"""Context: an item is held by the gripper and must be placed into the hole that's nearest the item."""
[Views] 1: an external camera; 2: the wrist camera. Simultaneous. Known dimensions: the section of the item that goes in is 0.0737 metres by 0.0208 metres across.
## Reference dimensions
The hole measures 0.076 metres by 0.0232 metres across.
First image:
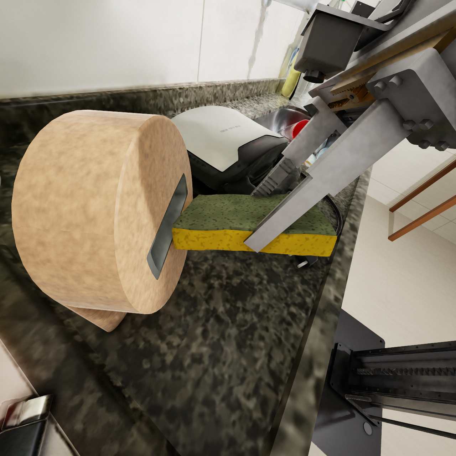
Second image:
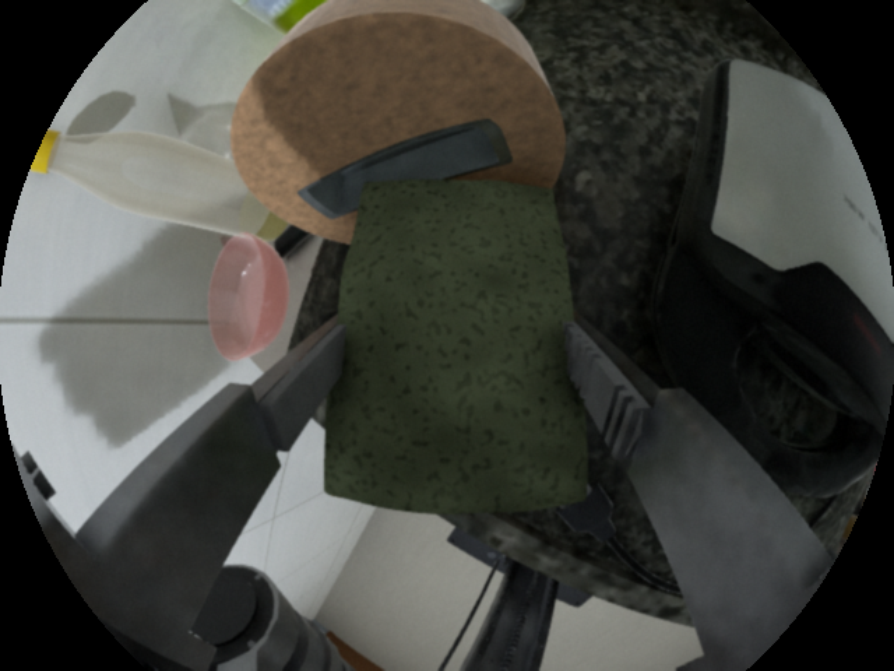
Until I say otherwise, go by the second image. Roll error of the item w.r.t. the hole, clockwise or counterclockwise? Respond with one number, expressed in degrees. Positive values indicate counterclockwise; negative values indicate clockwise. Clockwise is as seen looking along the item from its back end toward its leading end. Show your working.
Across its leading end, its midline runs from (367, 197) to (548, 197)
Matched to the hole, that would run from (380, 216) to (549, 173)
So it's rolled about 21° clockwise
Answer: -21
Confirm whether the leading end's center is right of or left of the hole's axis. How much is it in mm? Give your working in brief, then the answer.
Leading end at (457, 193), hole at (393, 173)
Gap along the axis ≈ 3.9 mm
Pushed straight in, it lands at (457, 186)
Its miss has a component of 64.3 px right
Scale that way ≈ 2.61 px/mm
Offset = 64.3 / 2.61 = 24.6 mm
Answer: 24.6 mm right
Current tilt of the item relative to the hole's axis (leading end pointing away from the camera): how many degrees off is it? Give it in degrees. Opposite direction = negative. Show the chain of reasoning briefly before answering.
If it were straight, the item would be seen about 51° from end-on
It's seen about 48° from end-on
Its back end leans 51 - 48 = 3° toward the camera, so its leading end points away from the camera
Answer: +3
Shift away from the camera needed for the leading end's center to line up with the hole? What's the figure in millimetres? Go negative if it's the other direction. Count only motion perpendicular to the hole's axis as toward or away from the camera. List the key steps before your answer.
The second image: leading end at (457, 193), hole at (393, 173)
The first image: leading end at (187, 216), hole at (172, 217)
Let g be the gap along the axis, d the offset away from the second image's camera, and s the offset to the right in the second image
s ≈ 24.7 mm
In the second image it looks 5.1 mm out along the axis: 0.74 g + 0.66 d - 0.09 s = 5.1
In the first image it looks -2.4 mm across the axis (down is positive): 0.94 d - 0.35 s = -2.4
Solving: g = 4.0 mm, d = 6.6 mm
Answer: -6.6
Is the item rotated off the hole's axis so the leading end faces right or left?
Right
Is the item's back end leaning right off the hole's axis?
No
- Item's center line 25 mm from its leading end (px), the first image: (215, 217)
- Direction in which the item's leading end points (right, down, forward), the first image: [-1.00, -0.04, 0.08]
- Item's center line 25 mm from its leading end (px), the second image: (457, 245)
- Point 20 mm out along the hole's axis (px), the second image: (389, 215)
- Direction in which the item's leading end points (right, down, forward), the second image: [0.02, -0.96, 0.28]
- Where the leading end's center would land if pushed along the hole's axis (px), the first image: (182, 215)
